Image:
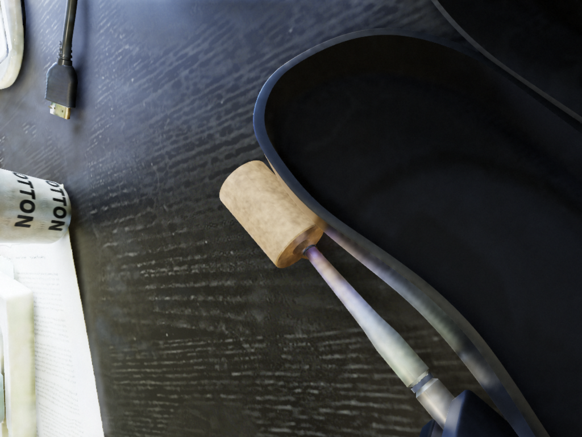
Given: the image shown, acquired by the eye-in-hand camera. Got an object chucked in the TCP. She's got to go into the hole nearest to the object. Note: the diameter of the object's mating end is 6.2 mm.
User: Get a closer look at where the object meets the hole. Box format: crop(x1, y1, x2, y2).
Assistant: crop(280, 230, 390, 340)
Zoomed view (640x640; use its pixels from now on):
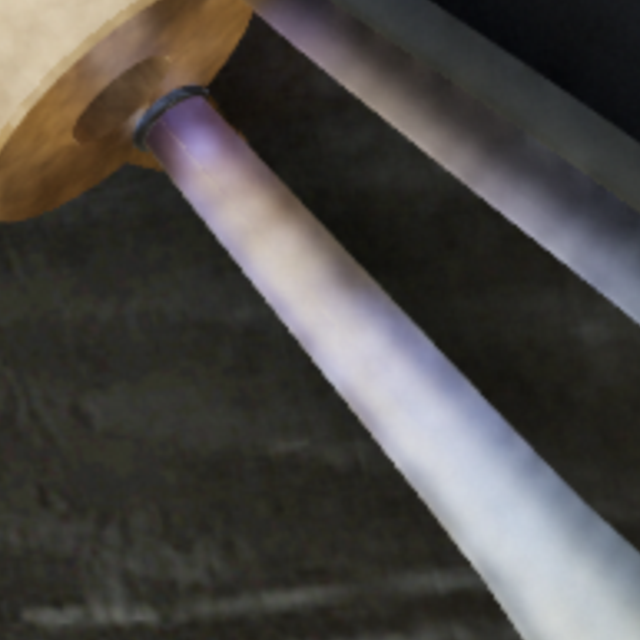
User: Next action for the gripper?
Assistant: Swing the object's tail end 5° further from the camera, pivoting on its leading end. Shift the object 1.6 mm to the left and 7.7 mm nearer to the camera. Then guide it straight in.
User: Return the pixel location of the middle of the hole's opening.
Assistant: (121, 99)
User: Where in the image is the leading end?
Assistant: (166, 114)
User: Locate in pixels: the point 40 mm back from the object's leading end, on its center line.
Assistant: (574, 591)
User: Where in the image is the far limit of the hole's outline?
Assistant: (134, 113)
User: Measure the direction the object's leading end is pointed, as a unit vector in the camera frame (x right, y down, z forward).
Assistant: [-0.58, -0.68, 0.45]
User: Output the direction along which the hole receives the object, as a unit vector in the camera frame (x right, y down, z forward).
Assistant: [-0.63, -0.68, 0.37]
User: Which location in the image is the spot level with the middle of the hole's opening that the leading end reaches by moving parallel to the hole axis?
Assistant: (163, 110)
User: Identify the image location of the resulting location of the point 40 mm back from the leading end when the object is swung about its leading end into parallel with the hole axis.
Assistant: (592, 582)
